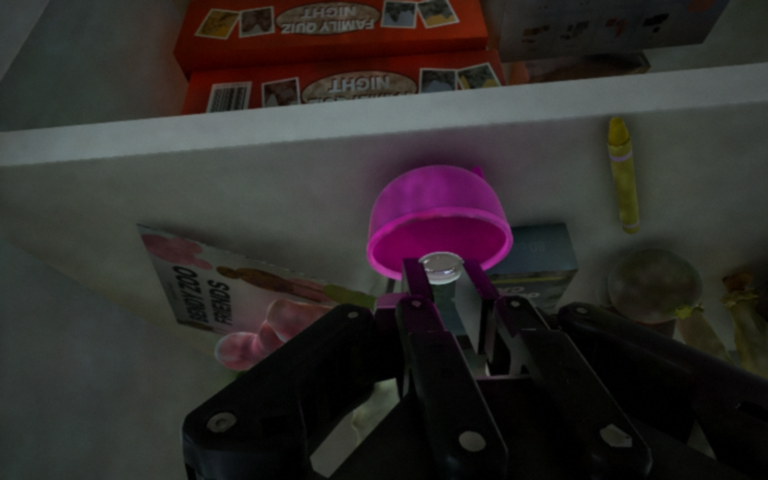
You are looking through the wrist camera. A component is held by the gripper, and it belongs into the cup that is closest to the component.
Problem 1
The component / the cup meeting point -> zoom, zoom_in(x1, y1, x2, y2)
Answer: zoom_in(340, 130, 620, 410)
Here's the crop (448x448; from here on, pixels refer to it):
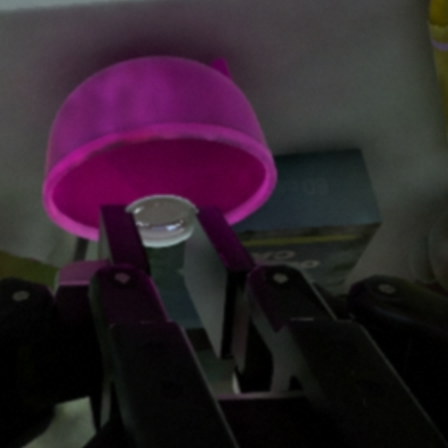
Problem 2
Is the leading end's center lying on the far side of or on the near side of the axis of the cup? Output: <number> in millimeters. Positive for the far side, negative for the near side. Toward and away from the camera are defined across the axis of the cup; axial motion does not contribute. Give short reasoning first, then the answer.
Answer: Leading end at (158,210), cup at (158,197)
Gap along the axis ≈ 3.3 mm
Pushed straight in, it lands at (156,198)
Its miss has a component of 0.9 px to the far side
Scale that way ≈ 1.8 px/mm
Offset = 0.9 / 1.8 = 0.5 mm
=> 0.5
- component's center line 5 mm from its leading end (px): (160,227)
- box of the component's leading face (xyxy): [121, 191, 195, 227]
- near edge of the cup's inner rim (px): (152,140)
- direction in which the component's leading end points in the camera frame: [-0.03, -0.84, 0.54]
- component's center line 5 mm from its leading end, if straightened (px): (160,228)
